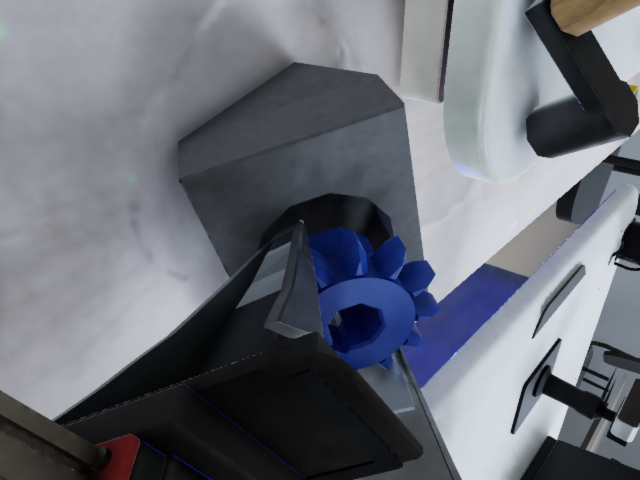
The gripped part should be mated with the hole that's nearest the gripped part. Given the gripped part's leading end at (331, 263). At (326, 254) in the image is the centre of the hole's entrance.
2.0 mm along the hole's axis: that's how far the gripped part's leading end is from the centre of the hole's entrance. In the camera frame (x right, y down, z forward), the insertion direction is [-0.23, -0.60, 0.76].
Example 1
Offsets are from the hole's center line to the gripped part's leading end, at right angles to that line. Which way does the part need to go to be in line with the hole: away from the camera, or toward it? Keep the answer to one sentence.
It needs to go toward the camera.

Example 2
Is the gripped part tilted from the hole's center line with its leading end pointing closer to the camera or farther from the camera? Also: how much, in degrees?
farther, 5.3 deg

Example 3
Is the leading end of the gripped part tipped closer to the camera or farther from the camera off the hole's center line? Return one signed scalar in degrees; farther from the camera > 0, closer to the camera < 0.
+5.3
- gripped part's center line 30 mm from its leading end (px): (356, 327)
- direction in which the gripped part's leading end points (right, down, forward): [-0.20, -0.54, 0.82]
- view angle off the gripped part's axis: 38.1 deg
